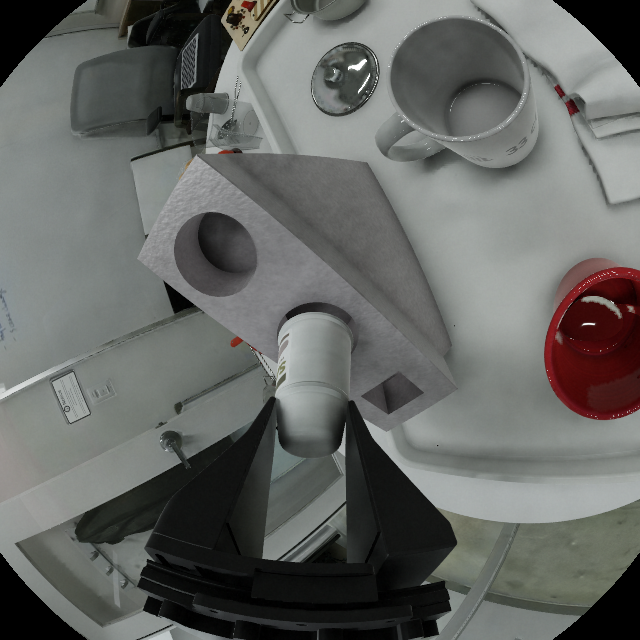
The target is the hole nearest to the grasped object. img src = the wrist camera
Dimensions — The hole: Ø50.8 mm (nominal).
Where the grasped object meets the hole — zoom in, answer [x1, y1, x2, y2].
[220, 250, 460, 490]
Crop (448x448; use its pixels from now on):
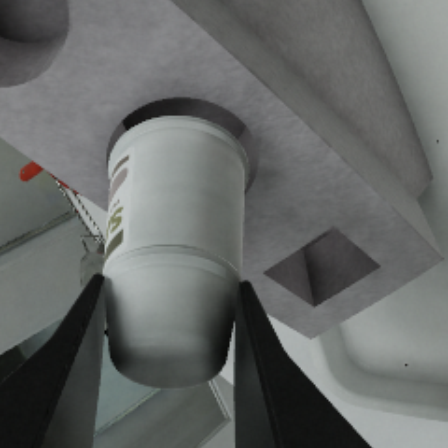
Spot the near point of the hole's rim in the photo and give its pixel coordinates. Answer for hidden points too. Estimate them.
(185, 97)
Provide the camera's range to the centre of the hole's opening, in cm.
16.9 cm
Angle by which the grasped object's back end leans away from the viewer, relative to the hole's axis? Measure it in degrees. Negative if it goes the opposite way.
5.7
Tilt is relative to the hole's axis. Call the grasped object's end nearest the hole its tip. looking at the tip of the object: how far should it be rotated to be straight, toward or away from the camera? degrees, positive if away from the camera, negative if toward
+5.7°
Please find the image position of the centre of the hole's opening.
(182, 164)
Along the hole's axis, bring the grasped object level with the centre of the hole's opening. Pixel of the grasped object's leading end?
(179, 164)
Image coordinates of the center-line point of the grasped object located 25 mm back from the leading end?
(176, 228)
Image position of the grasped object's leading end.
(178, 170)
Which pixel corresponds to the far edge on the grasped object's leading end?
(176, 216)
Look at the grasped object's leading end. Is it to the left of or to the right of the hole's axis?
Left
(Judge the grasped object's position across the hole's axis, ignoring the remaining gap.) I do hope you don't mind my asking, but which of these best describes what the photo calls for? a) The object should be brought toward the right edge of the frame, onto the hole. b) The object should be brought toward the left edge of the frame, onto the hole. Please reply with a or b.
a
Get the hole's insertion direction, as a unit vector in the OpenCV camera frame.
[0.02, -0.55, 0.84]
